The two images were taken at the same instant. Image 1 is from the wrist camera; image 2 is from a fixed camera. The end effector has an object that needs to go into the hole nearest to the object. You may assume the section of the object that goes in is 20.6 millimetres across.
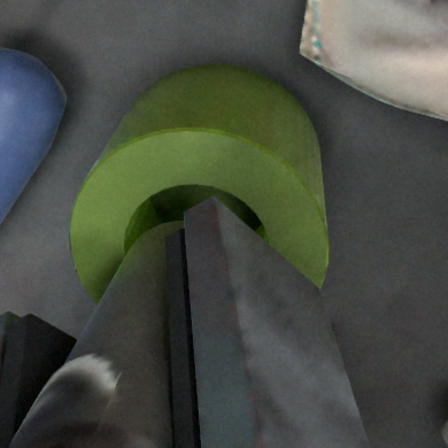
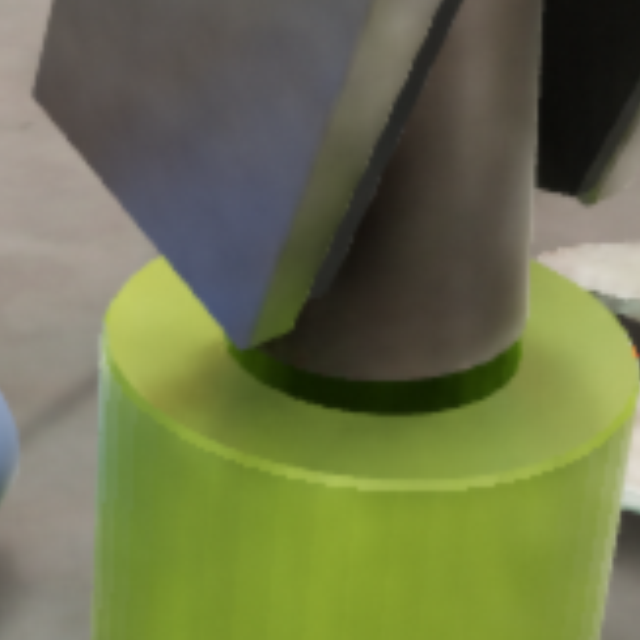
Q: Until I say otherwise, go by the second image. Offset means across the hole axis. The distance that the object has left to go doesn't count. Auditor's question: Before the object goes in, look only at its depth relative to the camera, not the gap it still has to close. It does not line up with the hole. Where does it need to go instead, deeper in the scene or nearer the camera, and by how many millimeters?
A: Deeper in the scene, 3 mm

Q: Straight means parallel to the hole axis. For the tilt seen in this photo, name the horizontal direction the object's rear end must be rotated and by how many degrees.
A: Right, 4.5°

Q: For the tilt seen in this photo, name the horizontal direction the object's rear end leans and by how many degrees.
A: Left, 4.5°
